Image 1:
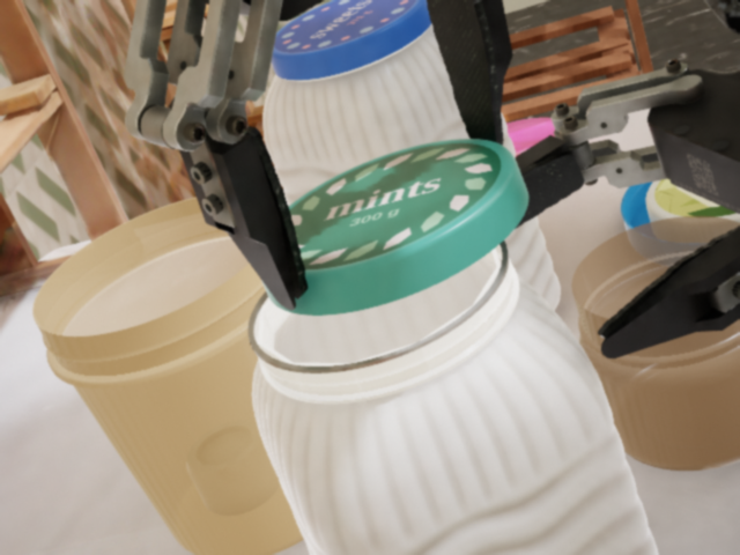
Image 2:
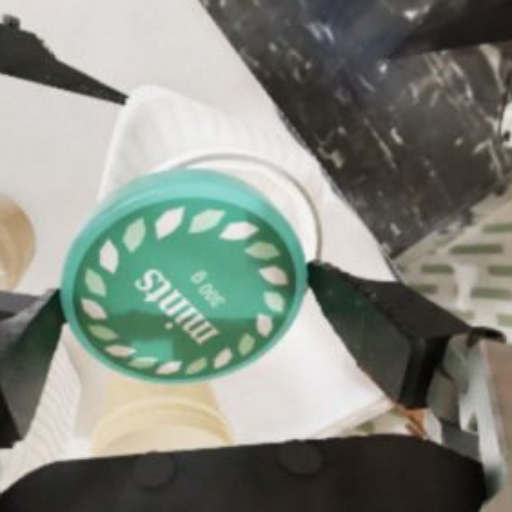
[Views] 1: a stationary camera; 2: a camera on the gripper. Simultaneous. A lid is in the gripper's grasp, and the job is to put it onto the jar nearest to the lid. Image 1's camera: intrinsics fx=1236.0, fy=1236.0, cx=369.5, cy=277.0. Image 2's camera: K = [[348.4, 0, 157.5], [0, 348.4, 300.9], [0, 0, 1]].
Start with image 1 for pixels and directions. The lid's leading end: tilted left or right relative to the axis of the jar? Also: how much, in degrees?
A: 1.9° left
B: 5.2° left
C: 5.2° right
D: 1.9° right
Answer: D
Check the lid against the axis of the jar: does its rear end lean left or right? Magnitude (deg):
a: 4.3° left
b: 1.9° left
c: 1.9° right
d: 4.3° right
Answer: b
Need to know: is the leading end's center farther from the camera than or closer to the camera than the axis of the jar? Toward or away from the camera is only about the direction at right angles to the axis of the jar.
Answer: farther
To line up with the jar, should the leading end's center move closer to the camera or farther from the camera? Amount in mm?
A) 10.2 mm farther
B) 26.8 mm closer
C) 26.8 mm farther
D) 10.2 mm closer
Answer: D
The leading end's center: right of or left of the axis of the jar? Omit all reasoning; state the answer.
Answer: right
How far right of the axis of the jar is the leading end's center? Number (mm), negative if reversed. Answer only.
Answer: 11.1
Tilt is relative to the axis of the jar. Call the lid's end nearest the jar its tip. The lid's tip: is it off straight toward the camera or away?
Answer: Toward, by 3.7°.
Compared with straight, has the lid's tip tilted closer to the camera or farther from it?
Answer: Closer to the camera.
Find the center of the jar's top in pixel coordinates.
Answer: (375, 286)
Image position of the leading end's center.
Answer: (395, 238)
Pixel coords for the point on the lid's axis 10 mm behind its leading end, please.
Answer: (384, 210)
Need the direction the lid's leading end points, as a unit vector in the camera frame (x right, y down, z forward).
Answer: [0.36, 0.84, 0.40]
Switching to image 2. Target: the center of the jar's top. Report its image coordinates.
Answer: (215, 267)
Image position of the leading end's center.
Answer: (181, 285)
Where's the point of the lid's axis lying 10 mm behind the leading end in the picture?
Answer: (183, 300)
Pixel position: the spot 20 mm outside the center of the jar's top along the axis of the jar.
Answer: (226, 292)
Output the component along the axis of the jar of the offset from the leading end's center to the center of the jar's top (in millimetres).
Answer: 8.5 mm
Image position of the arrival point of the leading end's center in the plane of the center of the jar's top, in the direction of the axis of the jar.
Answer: (178, 275)
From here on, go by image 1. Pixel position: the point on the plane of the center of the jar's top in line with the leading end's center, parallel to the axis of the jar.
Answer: (403, 260)
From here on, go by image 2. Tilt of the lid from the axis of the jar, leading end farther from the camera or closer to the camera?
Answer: closer
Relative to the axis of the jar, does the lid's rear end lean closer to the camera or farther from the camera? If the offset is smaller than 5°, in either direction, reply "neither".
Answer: neither
